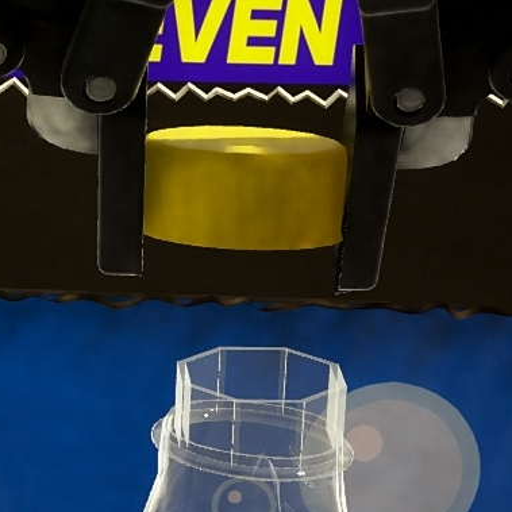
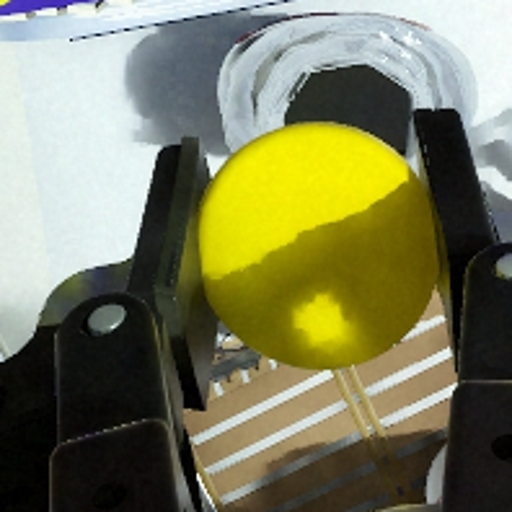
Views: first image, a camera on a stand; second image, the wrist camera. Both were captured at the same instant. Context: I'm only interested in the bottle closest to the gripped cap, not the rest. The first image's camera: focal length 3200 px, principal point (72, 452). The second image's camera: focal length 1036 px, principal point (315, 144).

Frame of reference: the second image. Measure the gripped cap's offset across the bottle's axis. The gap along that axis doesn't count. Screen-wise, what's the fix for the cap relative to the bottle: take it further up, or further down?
Take it further up on the screen.
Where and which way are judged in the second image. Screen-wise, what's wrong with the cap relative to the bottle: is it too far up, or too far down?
It's too far down on the screen.
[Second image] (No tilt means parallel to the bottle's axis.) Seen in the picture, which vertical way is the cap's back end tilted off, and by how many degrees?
Up, 6°
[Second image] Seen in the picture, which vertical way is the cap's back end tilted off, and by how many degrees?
Up, 6°
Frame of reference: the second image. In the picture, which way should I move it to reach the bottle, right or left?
right
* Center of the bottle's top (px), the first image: (261, 373)
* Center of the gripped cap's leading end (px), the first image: (239, 233)
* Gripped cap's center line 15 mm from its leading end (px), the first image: (243, 144)
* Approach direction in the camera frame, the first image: [-0.04, 0.93, 0.36]
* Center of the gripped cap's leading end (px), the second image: (321, 236)
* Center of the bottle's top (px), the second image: (350, 136)
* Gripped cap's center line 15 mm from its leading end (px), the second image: (315, 245)
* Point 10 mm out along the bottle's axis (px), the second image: (350, 142)
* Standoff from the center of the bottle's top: 29.0 mm
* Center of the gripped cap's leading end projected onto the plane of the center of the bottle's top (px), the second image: (327, 205)
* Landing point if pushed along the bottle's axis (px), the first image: (229, 396)
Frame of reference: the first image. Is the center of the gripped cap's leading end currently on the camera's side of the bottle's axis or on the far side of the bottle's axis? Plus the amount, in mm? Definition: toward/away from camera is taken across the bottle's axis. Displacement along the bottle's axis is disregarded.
Camera's side, 12.2 mm
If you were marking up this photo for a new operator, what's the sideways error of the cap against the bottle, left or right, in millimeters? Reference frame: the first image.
Left, 5.1 mm
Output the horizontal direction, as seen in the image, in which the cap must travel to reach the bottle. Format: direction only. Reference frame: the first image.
right
